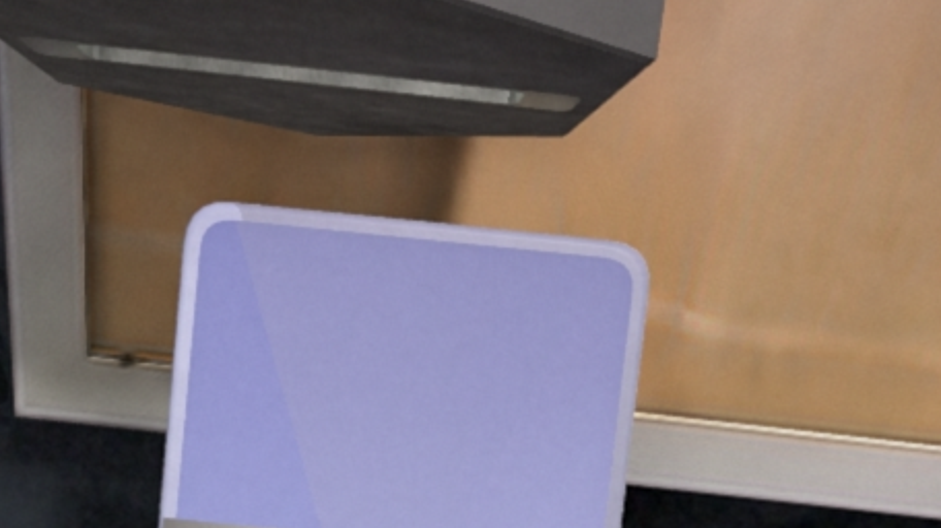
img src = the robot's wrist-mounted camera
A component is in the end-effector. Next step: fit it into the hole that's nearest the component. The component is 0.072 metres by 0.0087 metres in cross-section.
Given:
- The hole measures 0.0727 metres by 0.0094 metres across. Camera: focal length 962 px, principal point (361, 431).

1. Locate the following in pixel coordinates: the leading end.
(419, 223)

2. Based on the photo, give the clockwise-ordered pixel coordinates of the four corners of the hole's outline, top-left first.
(73, 43), (526, 92), (516, 104), (90, 58)

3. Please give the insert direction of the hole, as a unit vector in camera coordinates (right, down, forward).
[0.10, -0.99, -0.13]

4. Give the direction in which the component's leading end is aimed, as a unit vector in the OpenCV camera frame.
[0.10, -0.99, -0.07]

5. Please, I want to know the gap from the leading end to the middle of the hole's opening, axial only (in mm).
22.9

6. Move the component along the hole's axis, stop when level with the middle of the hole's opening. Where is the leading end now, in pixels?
(436, 72)

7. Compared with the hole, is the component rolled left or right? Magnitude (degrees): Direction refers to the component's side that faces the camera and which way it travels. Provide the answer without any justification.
1° left

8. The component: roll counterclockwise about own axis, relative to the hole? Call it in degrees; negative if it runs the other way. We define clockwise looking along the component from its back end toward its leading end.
+1

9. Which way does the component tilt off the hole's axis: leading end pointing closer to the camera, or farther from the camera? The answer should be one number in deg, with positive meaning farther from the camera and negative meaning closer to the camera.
+3

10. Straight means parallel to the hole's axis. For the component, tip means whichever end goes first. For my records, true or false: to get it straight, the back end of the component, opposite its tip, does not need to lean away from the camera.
False

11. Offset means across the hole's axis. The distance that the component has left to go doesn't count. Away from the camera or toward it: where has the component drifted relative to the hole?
Toward it

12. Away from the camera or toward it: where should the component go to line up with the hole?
Away from it
